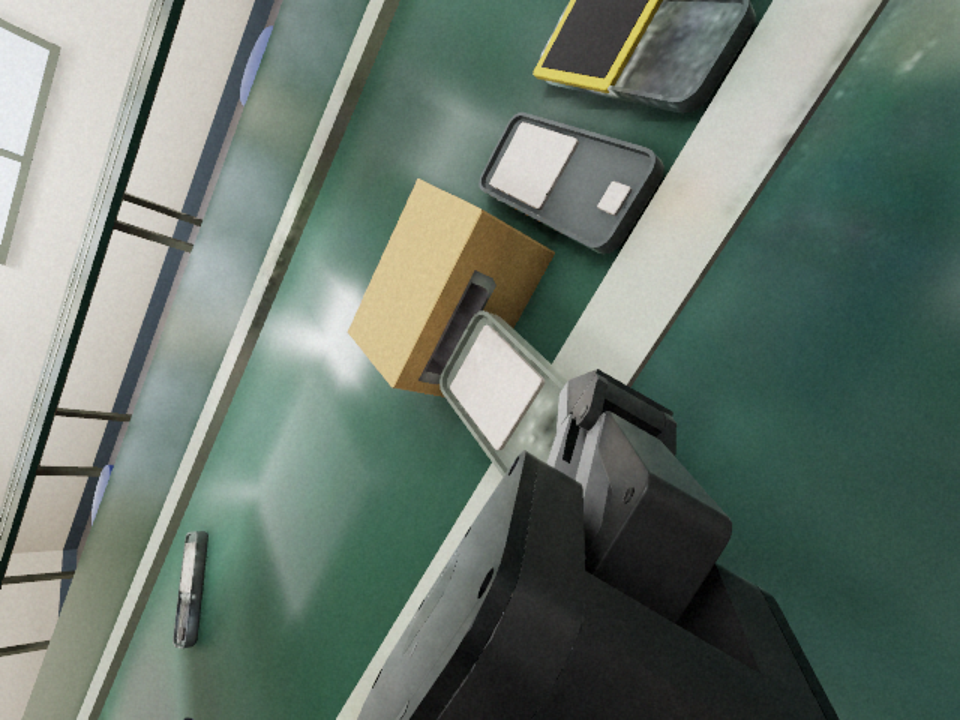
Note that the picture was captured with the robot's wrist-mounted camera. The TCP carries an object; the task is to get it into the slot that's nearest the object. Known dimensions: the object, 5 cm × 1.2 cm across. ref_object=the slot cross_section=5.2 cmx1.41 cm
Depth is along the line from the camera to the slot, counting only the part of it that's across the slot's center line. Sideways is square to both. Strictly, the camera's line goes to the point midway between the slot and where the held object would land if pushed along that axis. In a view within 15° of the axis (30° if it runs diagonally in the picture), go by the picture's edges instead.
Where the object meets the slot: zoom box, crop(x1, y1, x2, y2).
crop(370, 250, 620, 500)
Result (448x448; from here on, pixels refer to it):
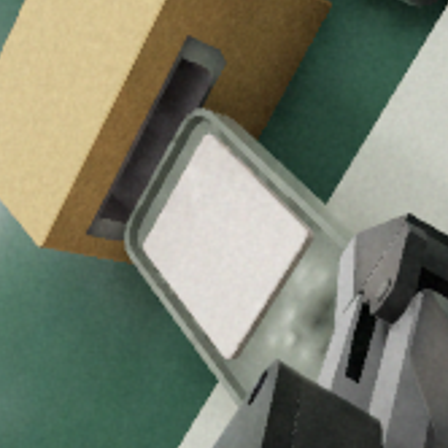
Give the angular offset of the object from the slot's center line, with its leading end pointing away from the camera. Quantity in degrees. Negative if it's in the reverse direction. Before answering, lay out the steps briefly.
Leading end at (169, 174)
50 mm back along its center line: (258, 275)
If it were straight, that would be at (272, 264)
The difference has a component of 2.7 px toward the camera
At about 2.35 px/mm, that's 2.7 / 2.35 = 1.1 mm
Its rear end leans asin(1.1 / 50) = 1° that way, so its leading end points away from the camera
Answer: 1
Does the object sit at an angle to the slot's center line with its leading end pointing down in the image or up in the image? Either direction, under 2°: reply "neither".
Up
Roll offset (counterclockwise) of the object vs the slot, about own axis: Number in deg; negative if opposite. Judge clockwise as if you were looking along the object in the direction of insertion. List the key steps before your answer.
Across its leading end, its midline runs from (138, 231) to (202, 115)
Matched to the slot, that would run from (136, 230) to (204, 115)
So it's rolled about 2° counterclockwise
Answer: 2
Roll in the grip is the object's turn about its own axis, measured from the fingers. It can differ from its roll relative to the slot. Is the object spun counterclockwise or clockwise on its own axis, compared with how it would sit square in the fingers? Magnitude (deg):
0°
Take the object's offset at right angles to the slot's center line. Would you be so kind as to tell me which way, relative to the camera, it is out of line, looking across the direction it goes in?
Away from the camera
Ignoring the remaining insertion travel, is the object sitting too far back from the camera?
Yes.
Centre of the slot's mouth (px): (157, 145)
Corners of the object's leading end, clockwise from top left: (188, 110), (217, 119), (152, 234), (123, 228)
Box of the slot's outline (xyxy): [104, 57, 210, 221]
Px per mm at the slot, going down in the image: 3.5
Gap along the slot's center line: 1.5 mm
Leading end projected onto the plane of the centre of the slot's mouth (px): (167, 172)
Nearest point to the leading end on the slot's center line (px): (160, 147)
